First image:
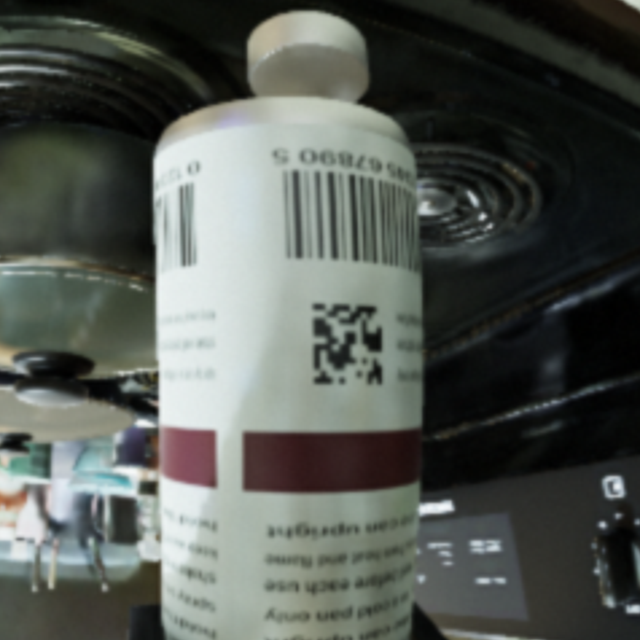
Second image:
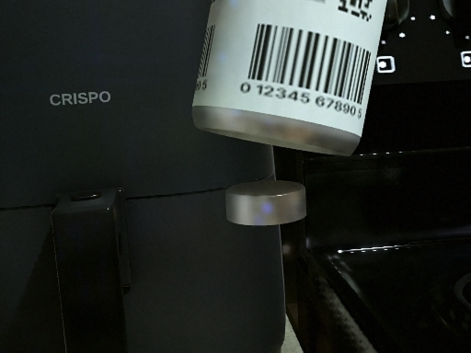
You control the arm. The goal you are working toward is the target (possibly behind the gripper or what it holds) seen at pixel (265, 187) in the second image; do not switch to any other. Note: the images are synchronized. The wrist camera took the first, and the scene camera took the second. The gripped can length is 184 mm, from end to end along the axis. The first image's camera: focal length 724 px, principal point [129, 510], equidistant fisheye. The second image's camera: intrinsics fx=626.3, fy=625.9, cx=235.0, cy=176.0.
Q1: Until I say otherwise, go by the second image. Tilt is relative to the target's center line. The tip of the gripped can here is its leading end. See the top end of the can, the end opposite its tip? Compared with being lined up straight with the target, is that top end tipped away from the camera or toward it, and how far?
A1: Away from the camera, 9 degrees.
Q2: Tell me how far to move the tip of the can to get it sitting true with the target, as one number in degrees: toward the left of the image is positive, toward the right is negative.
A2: -13°
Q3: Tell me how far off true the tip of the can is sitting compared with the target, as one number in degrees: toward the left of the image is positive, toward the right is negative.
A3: 13°
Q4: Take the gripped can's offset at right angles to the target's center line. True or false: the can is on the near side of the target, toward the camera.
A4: True
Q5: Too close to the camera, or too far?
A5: Too close.
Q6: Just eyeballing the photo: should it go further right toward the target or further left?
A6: It should go further left.
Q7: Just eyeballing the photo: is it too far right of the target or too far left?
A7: It's too far right.
